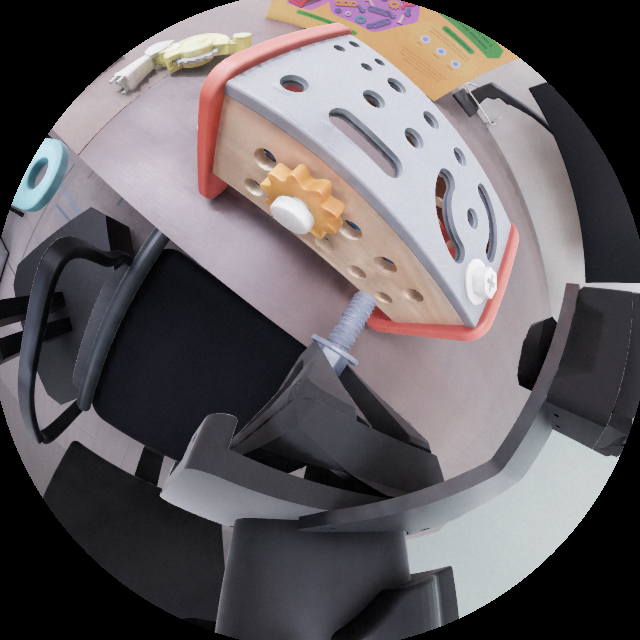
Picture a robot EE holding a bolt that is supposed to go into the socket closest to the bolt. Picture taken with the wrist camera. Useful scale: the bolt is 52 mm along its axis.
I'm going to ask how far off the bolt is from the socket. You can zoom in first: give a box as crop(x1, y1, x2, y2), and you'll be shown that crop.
crop(270, 210, 420, 360)
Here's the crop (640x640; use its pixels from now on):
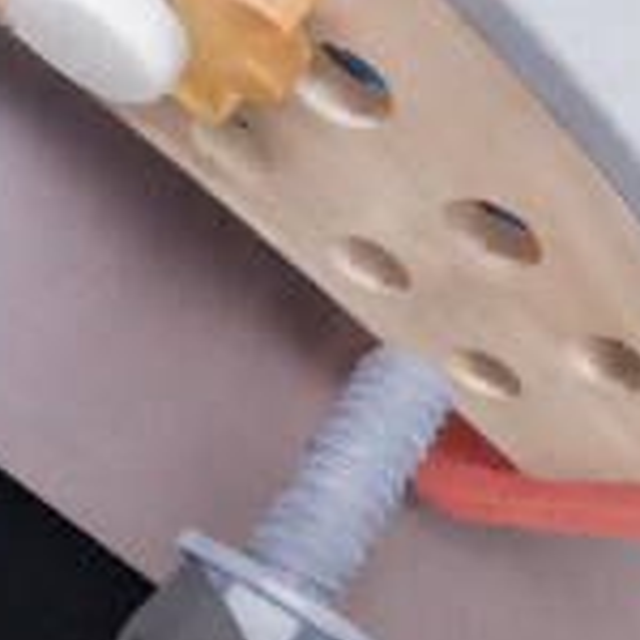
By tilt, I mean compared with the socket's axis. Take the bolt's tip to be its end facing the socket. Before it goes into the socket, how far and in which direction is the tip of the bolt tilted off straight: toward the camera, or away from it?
4° toward the camera
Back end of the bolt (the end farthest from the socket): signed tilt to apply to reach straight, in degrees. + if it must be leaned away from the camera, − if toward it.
-4°
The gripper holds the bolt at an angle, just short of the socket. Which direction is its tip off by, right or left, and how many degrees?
Right, 3 degrees
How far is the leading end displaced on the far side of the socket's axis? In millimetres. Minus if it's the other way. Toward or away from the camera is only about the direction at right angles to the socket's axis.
0.8
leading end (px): (417, 373)
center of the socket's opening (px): (490, 235)
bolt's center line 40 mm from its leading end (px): (278, 600)
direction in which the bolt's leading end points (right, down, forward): [0.54, -0.83, 0.16]
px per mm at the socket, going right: 6.2
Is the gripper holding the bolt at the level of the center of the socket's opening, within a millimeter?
no
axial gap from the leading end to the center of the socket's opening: 27.6 mm
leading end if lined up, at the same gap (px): (419, 371)
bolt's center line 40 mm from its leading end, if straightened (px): (290, 605)
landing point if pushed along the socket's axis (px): (488, 237)
